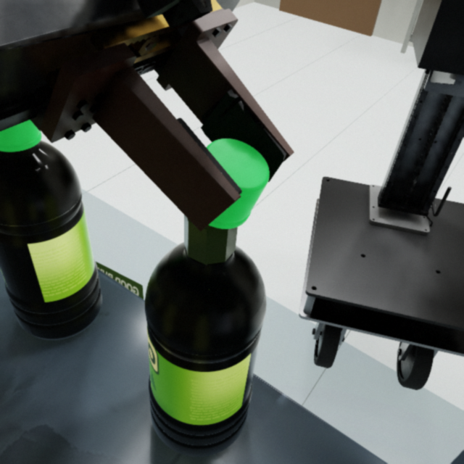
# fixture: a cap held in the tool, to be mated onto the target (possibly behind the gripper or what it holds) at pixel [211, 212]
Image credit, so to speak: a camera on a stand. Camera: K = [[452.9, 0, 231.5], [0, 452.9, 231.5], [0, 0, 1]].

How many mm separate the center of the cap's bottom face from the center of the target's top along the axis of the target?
7 mm
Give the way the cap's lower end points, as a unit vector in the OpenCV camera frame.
[-0.35, 0.57, 0.74]
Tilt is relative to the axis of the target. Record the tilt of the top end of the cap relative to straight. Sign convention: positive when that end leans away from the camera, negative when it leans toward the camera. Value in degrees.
-10°
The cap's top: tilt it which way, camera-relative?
Away from the camera.
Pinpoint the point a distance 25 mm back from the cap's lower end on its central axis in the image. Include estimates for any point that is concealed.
(238, 162)
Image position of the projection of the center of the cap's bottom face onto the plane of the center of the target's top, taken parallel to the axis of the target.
(216, 213)
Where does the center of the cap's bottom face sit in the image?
(217, 201)
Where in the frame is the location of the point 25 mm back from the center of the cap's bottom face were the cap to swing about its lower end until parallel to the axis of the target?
(221, 152)
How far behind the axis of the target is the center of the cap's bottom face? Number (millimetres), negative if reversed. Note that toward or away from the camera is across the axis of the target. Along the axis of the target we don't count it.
-1
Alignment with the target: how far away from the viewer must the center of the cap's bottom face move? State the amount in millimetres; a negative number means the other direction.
1
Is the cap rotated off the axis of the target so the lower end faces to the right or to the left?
left
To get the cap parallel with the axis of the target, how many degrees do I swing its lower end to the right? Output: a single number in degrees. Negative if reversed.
16
